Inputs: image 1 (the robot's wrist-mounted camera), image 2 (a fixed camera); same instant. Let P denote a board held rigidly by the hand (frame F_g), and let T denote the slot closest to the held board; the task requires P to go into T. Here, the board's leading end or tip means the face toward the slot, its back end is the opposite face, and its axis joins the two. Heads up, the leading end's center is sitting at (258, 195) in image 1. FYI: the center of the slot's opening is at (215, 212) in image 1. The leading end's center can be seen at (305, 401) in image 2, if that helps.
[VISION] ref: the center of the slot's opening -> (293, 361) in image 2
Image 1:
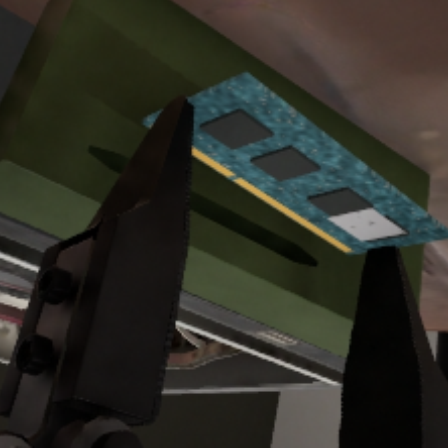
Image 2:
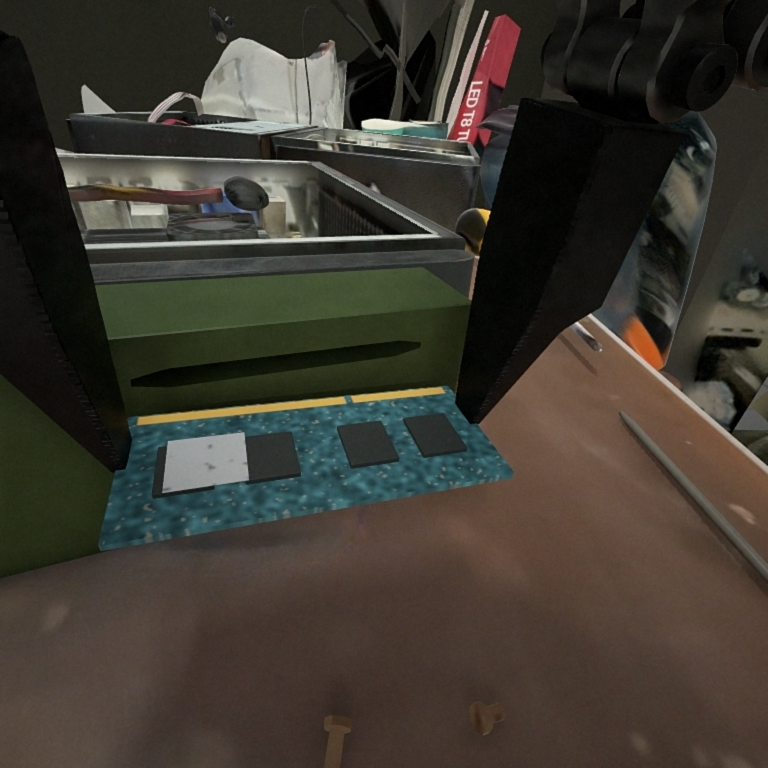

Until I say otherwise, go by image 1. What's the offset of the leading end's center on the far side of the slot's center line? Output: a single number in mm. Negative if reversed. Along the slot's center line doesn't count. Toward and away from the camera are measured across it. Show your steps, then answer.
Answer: Image 1: leading end at (258, 195), slot at (215, 212)
Image 2: leading end at (305, 401), slot at (293, 361)
Let g be the gap along the axis, d the offset away from image 1's camera, and s the offset downward in image 1
s ≈ -0.3 mm
In image 1 it looks 10.5 mm out along the axis: 0.61 g + 0.79 d = 10.5
In image 2 it looks -1.8 mm across the axis (right is positive): -0.95 d - 0.3 s = -1.8
Solving: g = 14.6 mm, d = 2.0 mm
Answer: 2.0

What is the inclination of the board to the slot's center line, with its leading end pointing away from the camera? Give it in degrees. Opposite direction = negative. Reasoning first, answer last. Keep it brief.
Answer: Leading end at (258, 195)
20 mm back along its center line: (325, 176)
If it were straight, that would be at (318, 173)
The difference has a component of 5.9 px away from the camera
At about 3.3 px/mm, that's 5.9 / 3.3 = 1.8 mm
Its back end leans asin(1.8 / 20) = 5° that way, so its leading end points towards the camera
Answer: -5

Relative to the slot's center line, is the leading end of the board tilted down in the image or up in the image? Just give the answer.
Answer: Up

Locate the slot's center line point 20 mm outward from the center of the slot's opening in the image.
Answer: (267, 193)

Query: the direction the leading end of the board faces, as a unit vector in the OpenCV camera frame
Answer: [-0.72, 0.23, 0.66]

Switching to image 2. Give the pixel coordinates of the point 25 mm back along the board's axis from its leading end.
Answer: (329, 485)

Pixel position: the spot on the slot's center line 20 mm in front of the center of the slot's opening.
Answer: (318, 408)

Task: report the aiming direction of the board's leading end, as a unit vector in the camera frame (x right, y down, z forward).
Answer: [-0.30, -0.54, 0.78]

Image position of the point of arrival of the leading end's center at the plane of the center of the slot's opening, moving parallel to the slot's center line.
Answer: (288, 367)

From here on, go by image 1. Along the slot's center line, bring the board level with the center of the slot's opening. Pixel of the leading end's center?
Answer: (220, 209)
